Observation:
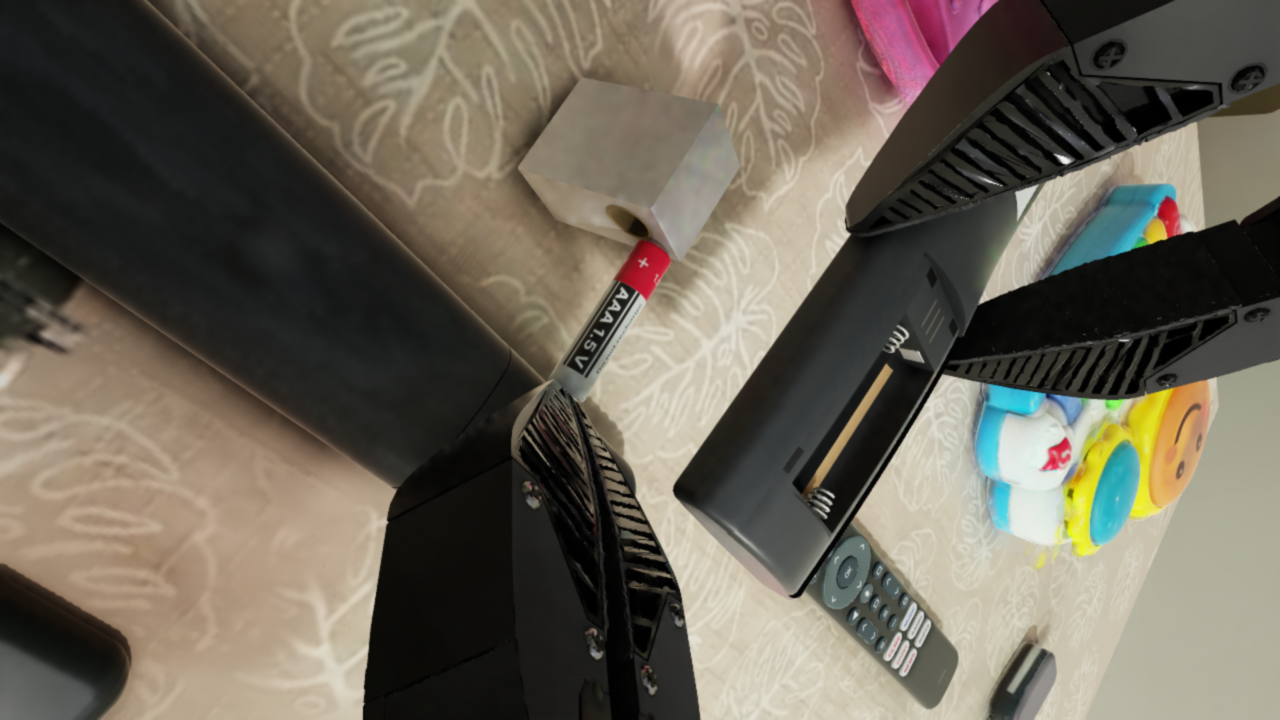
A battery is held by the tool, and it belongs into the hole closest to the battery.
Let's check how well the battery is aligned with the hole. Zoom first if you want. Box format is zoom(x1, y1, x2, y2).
zoom(480, 160, 720, 400)
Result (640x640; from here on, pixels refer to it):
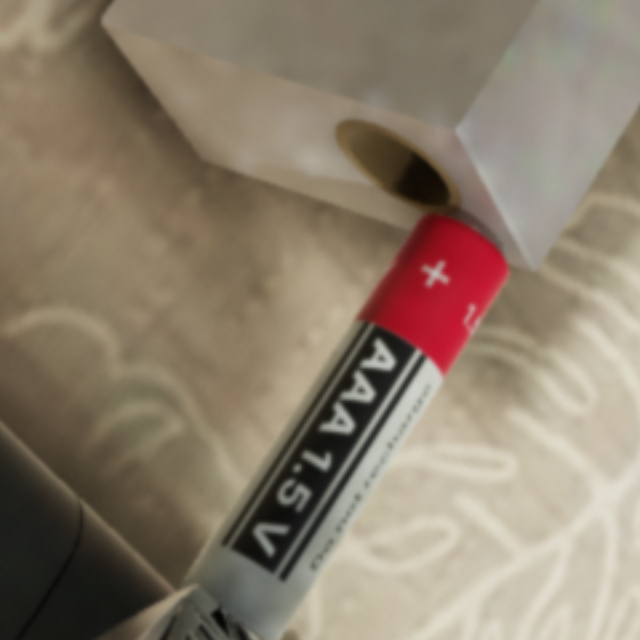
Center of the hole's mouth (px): [398, 168]
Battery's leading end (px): [472, 234]
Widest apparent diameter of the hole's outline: 121 px
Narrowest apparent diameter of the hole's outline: 45 px
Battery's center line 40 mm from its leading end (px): [250, 581]
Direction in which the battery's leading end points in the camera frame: [0.51, -0.83, 0.22]
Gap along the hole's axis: 0.3 mm
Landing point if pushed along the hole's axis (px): [473, 232]
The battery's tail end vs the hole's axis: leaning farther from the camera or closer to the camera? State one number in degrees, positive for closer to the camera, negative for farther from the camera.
0
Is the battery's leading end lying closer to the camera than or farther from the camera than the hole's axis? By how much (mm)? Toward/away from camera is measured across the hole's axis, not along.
Farther, 3.0 mm
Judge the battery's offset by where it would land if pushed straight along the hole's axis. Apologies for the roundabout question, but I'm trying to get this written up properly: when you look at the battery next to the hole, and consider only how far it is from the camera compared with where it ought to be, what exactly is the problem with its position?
It's too far from the camera
